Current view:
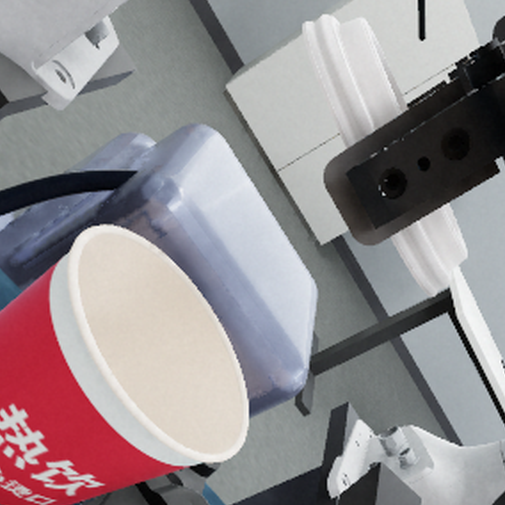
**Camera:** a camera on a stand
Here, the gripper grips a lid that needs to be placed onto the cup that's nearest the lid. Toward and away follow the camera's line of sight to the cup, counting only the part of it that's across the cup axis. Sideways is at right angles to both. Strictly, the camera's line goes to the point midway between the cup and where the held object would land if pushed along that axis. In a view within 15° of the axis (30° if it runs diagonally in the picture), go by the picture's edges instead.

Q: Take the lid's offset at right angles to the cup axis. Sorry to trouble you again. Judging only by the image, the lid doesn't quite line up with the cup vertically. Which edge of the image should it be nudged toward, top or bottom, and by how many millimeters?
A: Bottom, 15 mm
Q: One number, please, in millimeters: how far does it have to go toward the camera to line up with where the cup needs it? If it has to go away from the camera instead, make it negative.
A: +24 mm
